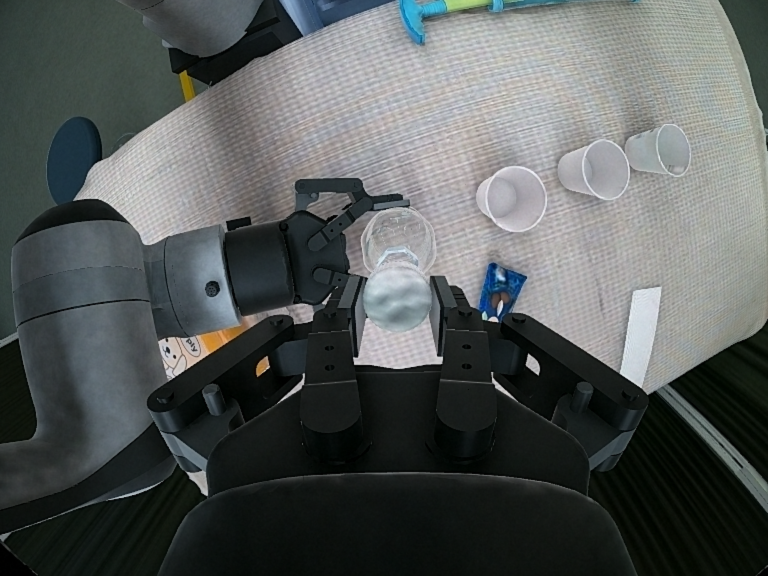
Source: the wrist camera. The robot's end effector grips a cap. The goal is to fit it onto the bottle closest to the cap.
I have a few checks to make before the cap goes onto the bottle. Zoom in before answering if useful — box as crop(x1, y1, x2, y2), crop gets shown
crop(330, 210, 440, 320)
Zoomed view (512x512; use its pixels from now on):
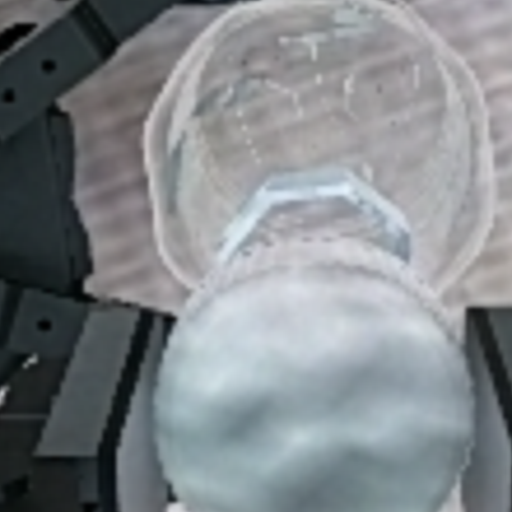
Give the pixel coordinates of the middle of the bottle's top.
(316, 282)
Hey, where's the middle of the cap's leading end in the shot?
(313, 377)
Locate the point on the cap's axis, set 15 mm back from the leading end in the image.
(313, 418)
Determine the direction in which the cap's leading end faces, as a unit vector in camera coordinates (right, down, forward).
[0.04, -0.25, 0.97]
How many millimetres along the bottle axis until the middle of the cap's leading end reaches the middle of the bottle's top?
Can't tell exactly from nearly end-on: about 30 to 51 mm. A look from the side would settle it.
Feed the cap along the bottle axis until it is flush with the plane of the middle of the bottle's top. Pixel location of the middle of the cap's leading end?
(316, 303)
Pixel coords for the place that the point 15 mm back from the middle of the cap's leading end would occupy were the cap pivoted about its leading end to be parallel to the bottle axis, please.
(311, 421)
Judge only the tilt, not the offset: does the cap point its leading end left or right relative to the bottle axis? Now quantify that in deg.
left, 0.8°
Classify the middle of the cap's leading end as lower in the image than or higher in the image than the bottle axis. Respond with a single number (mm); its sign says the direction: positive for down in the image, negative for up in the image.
+2.8
